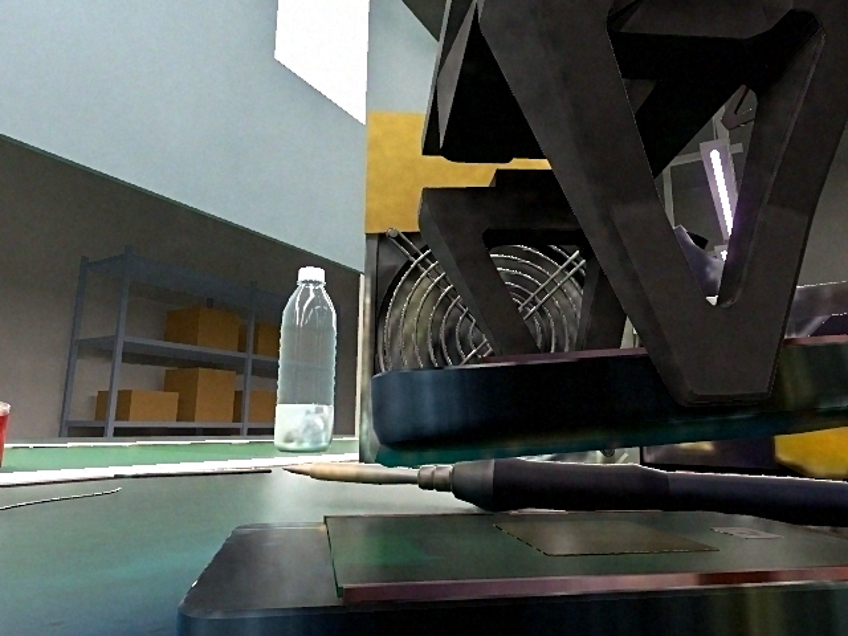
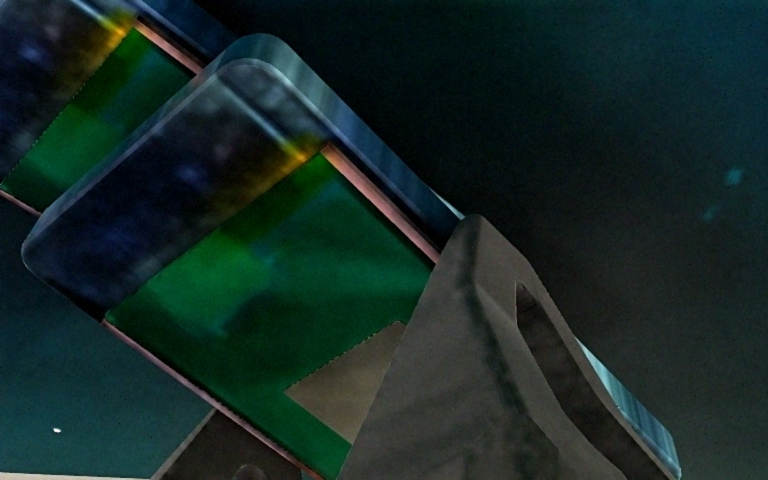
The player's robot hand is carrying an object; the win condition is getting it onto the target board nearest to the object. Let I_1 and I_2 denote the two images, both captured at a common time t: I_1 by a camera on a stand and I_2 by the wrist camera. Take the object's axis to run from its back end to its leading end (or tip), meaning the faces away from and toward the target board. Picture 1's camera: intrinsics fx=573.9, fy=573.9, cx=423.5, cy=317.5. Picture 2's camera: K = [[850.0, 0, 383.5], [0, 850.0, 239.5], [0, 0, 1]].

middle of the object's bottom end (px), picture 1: (648, 440)
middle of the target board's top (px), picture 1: (584, 534)
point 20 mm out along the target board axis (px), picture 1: (579, 412)
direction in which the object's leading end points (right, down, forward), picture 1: [0.09, 0.95, -0.29]
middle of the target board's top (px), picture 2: (256, 244)
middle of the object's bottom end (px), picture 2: (381, 329)
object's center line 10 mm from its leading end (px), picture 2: (378, 370)
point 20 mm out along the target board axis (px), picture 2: (233, 326)
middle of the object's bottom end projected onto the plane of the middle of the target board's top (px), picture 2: (388, 268)
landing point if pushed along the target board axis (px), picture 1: (653, 518)
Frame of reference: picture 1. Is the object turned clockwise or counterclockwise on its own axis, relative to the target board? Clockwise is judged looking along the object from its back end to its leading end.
clockwise
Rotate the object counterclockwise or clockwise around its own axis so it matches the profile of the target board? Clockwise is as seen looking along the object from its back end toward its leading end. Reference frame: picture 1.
counterclockwise
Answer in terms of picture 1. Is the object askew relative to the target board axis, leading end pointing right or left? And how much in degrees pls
right, 7°
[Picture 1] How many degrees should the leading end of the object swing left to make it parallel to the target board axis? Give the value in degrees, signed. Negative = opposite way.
+7
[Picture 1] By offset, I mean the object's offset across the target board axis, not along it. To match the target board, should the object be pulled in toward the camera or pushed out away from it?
Pulled in
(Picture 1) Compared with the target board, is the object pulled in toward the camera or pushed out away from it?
Pushed out
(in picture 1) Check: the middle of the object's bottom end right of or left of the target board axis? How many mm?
right, 12.0 mm
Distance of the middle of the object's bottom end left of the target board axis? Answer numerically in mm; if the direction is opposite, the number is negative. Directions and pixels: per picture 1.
-12.0
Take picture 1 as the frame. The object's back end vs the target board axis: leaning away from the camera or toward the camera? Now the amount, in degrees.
away, 4°
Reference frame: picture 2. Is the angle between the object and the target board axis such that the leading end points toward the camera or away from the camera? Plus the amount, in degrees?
away, 8°
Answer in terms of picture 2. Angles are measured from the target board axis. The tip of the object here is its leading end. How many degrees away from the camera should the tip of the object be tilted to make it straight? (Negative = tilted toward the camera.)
-8°
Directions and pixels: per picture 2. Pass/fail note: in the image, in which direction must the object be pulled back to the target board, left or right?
Left
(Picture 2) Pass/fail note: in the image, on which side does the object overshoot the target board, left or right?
Right
